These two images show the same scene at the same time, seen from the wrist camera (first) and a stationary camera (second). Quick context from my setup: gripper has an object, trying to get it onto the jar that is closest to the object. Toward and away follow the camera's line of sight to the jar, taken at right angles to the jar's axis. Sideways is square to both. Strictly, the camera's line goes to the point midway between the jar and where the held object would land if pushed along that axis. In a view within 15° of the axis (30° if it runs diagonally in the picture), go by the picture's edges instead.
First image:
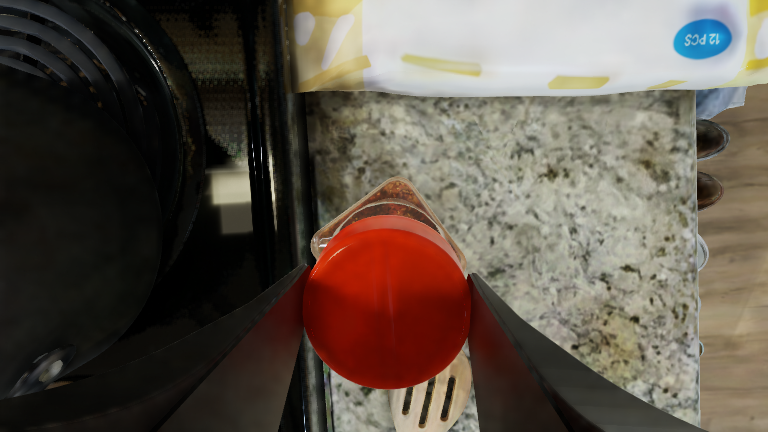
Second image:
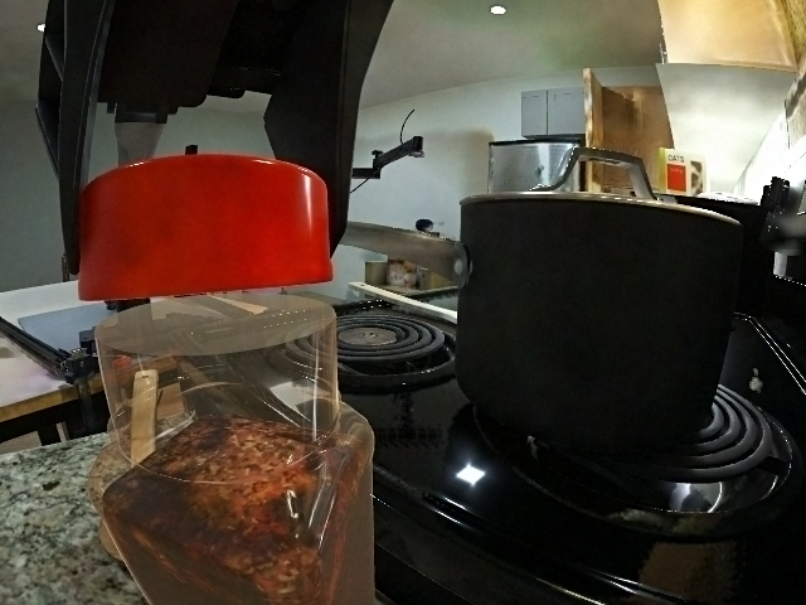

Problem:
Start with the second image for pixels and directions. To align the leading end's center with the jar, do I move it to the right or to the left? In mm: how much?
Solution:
right, 1 mm

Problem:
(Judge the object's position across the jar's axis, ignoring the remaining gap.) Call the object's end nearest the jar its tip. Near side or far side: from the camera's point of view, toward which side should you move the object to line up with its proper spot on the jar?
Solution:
Near side

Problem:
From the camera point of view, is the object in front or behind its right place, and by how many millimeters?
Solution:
Behind, 7 mm

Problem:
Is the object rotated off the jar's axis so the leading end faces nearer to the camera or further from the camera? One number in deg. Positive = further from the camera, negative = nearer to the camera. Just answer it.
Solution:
-8

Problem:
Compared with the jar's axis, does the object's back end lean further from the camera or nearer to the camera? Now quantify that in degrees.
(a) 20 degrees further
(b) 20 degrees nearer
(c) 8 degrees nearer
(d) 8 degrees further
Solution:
d

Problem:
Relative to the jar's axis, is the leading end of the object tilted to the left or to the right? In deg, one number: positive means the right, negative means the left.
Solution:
1

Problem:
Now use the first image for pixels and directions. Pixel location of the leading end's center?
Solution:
[388, 289]

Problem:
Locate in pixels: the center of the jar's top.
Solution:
[389, 269]

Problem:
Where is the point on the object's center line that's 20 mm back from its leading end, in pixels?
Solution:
[386, 311]

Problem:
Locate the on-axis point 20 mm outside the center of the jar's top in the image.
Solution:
[388, 280]

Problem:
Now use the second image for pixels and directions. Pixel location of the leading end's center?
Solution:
[206, 289]

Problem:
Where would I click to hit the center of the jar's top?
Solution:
[214, 313]

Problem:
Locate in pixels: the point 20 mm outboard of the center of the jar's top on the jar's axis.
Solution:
[211, 214]

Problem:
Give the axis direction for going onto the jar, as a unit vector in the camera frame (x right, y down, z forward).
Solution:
[-0.04, 0.98, 0.19]

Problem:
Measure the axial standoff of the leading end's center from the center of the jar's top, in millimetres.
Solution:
4 mm

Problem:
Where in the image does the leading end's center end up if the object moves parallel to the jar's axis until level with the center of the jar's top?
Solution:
[207, 307]

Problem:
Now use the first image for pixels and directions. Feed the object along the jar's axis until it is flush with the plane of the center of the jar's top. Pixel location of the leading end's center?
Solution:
[388, 286]
